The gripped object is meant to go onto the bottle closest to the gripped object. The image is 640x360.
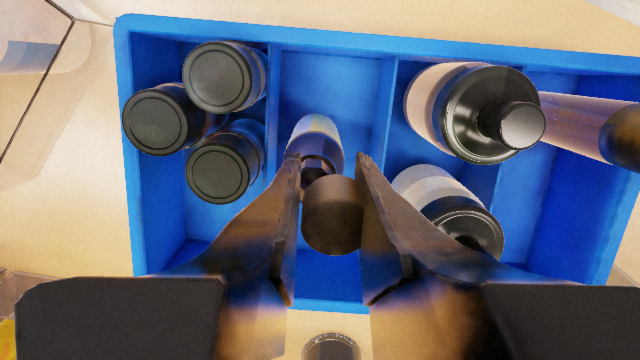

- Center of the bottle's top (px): [312, 187]
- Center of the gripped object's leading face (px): [334, 201]
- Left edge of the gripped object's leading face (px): [302, 202]
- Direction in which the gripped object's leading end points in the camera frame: [0.00, -0.50, 0.86]
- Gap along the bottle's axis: 24 mm
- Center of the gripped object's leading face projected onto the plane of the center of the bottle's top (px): [332, 184]
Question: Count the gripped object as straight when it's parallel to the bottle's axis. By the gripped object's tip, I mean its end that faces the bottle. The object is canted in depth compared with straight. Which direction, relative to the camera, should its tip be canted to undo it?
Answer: Away from the camera
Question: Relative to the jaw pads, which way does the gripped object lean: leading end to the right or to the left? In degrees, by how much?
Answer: Left, 1°
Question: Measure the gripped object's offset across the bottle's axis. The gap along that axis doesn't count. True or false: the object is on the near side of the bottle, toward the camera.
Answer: True
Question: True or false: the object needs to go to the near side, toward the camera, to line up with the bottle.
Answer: False
